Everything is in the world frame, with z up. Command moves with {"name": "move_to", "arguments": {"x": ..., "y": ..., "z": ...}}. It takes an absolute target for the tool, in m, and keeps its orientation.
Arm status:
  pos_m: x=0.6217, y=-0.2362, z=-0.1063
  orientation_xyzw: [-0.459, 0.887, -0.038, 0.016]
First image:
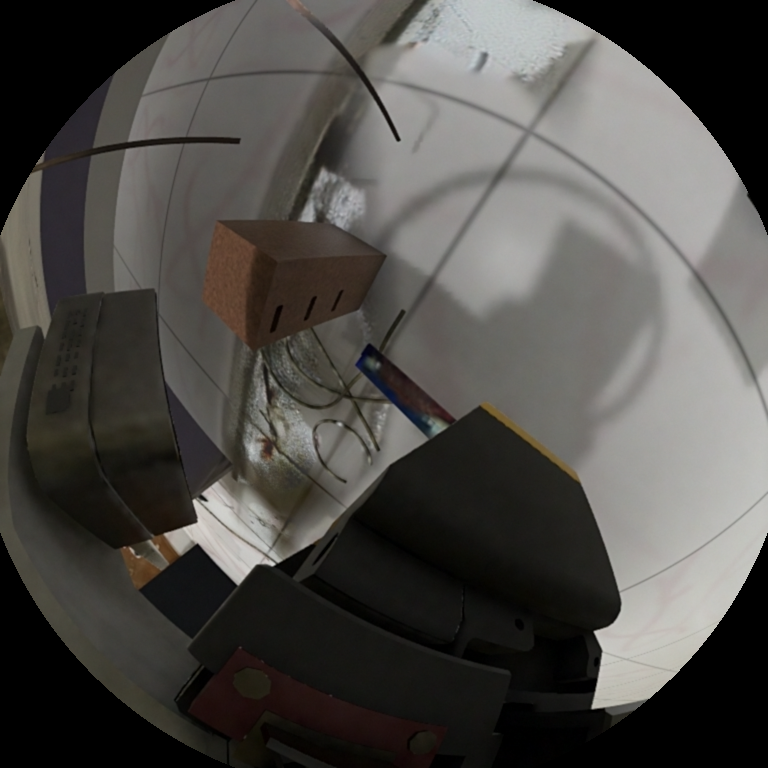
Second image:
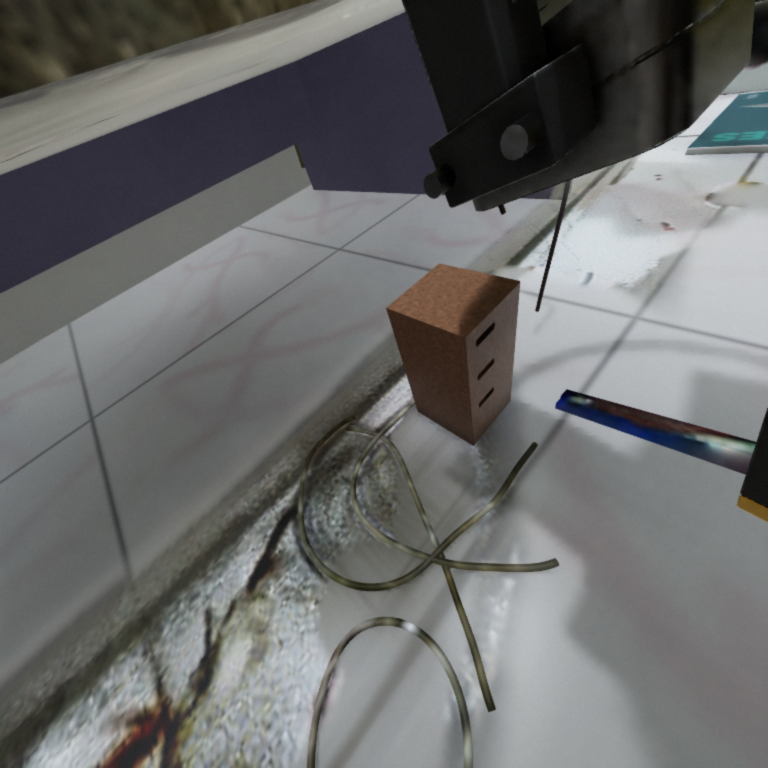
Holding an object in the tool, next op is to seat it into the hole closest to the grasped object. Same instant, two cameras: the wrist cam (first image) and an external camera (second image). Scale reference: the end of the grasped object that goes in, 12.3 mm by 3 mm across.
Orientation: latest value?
[-0.459, 0.887, -0.038, 0.016]
